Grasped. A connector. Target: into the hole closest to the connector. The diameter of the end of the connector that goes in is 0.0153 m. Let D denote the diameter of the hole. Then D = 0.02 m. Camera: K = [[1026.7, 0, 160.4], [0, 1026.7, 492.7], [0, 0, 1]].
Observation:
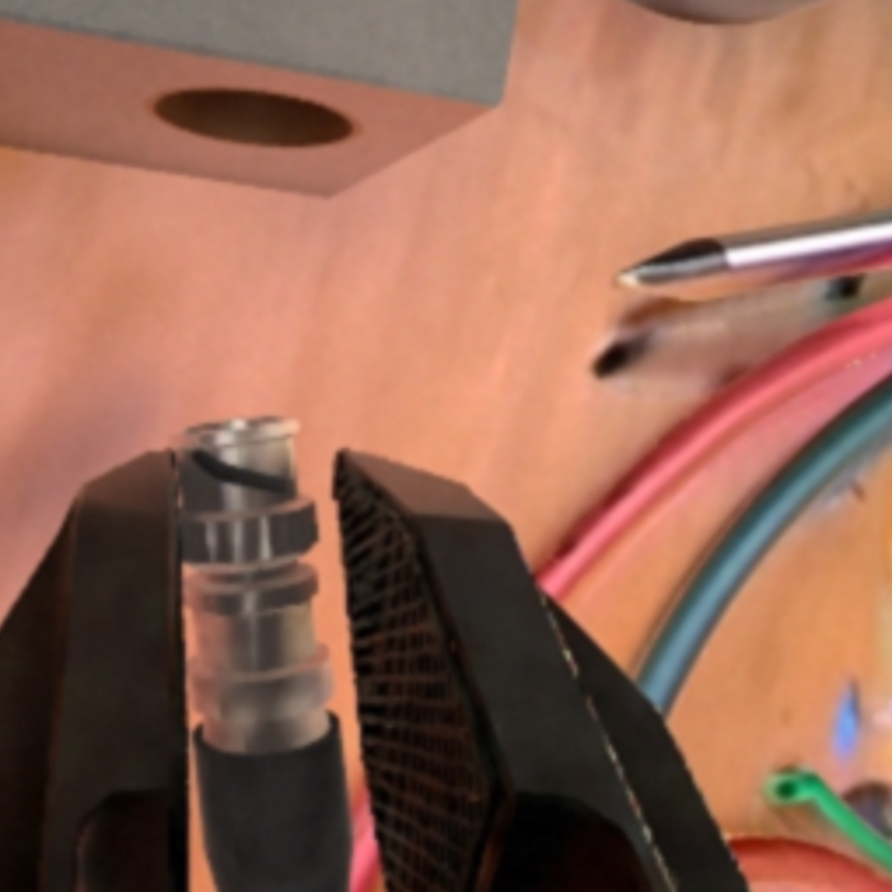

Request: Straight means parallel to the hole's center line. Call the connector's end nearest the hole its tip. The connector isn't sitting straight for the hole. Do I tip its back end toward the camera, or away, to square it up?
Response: Toward
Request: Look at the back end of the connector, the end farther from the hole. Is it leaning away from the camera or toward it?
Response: Away
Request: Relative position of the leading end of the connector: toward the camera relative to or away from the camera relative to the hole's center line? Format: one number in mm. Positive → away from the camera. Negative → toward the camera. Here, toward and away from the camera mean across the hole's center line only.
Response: -6
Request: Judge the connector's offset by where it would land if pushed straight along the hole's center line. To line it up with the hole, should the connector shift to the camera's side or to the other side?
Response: the other side
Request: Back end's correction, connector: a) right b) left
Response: b
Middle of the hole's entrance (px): (252, 120)
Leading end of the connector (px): (231, 424)
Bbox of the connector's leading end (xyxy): [165, 415, 297, 434]
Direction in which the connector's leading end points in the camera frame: [-0.12, -0.98, -0.14]
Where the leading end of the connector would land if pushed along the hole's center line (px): (274, 107)
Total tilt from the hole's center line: 14 deg
